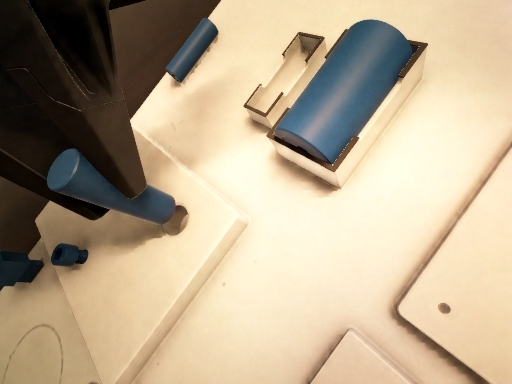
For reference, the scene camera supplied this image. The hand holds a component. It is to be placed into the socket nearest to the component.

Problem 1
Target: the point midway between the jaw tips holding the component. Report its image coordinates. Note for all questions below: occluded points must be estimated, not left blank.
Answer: (125, 201)
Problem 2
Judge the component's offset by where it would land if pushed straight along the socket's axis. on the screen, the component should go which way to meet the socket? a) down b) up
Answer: a
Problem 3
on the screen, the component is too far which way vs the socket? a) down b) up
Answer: b
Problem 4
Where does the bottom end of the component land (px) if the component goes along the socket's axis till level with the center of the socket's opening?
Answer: (179, 215)
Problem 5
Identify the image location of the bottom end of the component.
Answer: (163, 209)
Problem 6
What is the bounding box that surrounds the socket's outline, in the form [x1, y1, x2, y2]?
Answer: [163, 205, 187, 235]
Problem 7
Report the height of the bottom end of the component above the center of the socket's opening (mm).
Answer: 11.8 mm
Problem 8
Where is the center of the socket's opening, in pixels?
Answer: (175, 220)
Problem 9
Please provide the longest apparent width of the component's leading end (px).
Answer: 33 px
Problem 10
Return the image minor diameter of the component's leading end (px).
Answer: 22 px
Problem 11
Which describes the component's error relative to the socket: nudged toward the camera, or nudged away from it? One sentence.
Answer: It's nudged toward the camera.
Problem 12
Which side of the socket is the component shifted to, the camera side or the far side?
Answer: The camera side, 1.3 mm.
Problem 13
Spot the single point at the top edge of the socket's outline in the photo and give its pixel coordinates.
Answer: (181, 205)
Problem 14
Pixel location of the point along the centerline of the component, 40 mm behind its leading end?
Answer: (87, 178)
